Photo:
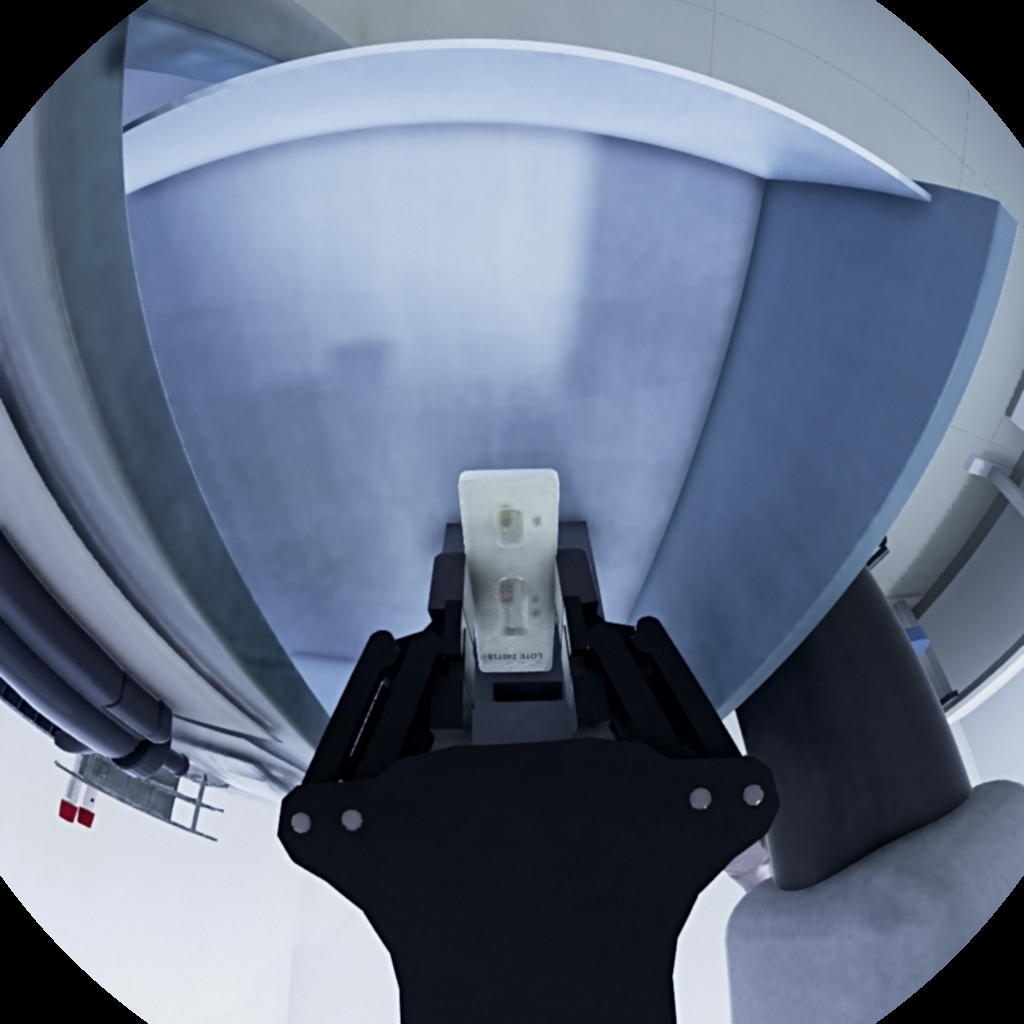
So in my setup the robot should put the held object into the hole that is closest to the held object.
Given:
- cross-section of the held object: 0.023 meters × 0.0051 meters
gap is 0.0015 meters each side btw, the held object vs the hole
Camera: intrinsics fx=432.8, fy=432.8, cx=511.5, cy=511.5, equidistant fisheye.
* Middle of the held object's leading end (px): x=515, y=666
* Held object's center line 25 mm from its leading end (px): x=513, y=611
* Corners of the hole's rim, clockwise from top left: x=492, y=682, x=562, y=681, x=563, y=700, x=492, y=701
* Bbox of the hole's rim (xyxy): [492, 681, 563, 701]
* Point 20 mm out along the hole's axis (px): x=528, y=666
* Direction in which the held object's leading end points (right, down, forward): [0.03, 0.86, 0.51]
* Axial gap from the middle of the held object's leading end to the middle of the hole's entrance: 22.4 mm
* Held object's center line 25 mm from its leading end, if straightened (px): x=515, y=623
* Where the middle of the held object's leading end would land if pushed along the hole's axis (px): x=516, y=694
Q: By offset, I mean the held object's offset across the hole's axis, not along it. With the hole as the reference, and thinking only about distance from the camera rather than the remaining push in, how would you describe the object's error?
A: Closer to the camera than the target
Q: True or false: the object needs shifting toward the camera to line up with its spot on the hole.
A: False
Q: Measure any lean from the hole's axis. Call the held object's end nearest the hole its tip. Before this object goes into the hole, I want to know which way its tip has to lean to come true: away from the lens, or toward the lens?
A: Away from the lens
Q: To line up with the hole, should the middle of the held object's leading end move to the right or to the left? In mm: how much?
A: 4.2 mm right
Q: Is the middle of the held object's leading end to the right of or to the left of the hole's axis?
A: Left
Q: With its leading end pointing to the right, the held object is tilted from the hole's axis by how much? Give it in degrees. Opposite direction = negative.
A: 1
